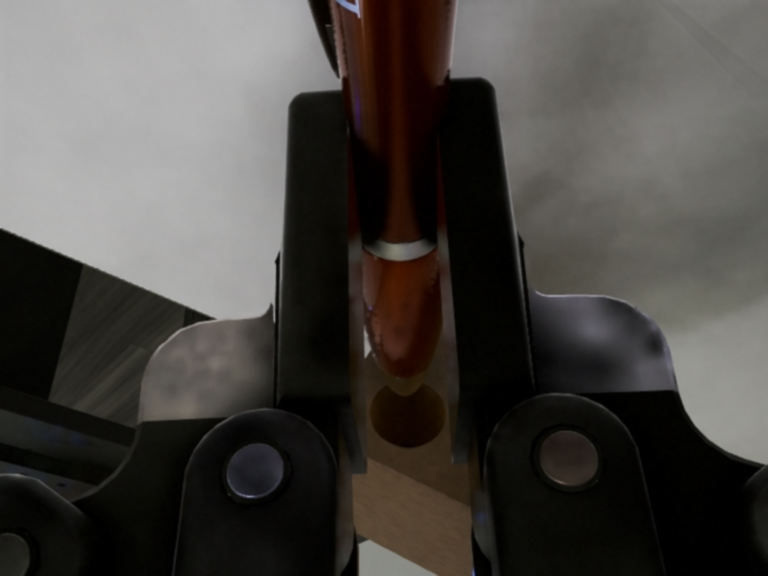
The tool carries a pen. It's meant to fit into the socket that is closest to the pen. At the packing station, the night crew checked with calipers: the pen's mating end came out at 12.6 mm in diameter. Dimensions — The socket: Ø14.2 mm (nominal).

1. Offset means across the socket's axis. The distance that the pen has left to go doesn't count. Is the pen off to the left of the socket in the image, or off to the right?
It's off to the left.

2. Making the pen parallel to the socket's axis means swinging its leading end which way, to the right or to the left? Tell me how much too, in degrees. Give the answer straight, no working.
1 degree left

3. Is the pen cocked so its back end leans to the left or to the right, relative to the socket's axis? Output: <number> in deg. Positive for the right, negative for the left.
-1

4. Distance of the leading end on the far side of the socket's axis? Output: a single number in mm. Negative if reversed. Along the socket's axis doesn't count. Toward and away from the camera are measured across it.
3.9

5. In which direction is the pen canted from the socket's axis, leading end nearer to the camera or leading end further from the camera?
Further

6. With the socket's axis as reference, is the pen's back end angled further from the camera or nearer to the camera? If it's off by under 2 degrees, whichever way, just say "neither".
Nearer

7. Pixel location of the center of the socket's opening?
(407, 412)

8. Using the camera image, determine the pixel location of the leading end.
(404, 387)

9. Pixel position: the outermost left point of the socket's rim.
(369, 412)

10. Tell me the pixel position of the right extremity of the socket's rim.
(446, 413)

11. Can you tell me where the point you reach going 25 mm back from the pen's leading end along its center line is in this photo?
(402, 324)

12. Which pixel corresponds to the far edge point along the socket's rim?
(408, 379)

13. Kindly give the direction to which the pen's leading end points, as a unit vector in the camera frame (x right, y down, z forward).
[0.04, 0.51, 0.86]

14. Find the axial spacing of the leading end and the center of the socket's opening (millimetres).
2.7

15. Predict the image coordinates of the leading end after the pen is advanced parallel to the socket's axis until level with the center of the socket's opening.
(404, 394)
